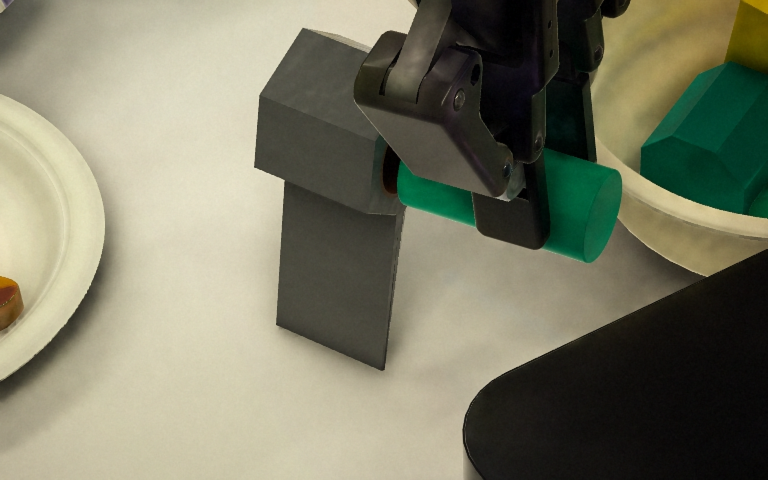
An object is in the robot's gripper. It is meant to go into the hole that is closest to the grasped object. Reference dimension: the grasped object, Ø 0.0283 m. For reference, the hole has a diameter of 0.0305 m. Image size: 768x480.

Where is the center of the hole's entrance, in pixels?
[409, 145]

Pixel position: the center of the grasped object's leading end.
[418, 159]

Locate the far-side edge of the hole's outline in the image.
[427, 152]

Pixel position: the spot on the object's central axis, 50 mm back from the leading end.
[573, 207]

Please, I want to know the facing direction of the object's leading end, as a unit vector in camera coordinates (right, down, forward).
[-0.89, -0.29, 0.36]

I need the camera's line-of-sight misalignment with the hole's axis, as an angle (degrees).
67°

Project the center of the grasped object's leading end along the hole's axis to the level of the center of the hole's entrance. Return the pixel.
[406, 154]

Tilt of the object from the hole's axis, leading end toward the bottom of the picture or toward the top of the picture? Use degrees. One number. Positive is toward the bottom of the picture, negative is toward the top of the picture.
4

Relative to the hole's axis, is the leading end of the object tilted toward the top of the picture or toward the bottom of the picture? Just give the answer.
down
